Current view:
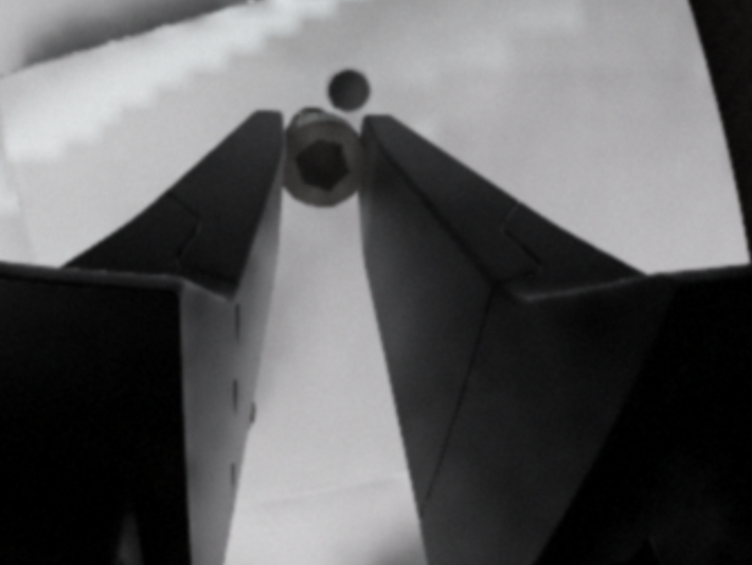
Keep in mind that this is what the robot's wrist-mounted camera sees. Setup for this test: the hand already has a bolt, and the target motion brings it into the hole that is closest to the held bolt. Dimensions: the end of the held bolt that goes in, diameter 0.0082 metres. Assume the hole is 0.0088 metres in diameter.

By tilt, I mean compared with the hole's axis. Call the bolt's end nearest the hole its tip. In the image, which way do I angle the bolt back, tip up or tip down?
Tip down

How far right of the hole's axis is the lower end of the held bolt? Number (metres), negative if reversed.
-0.006

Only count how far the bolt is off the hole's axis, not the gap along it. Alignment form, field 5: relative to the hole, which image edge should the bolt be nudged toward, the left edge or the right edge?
Right edge

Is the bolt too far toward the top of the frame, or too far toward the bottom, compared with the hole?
Too far toward the bottom

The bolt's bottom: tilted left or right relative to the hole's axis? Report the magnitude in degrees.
left, 7°
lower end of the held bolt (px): (311, 129)
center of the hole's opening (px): (347, 88)
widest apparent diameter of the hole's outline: 46 px
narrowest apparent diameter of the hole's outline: 45 px
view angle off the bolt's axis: 11°

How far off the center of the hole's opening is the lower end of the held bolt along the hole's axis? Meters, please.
Unclear when looking along the axis: about 0.012 to 0.028 m. A look from the side would help.
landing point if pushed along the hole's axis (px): (316, 128)
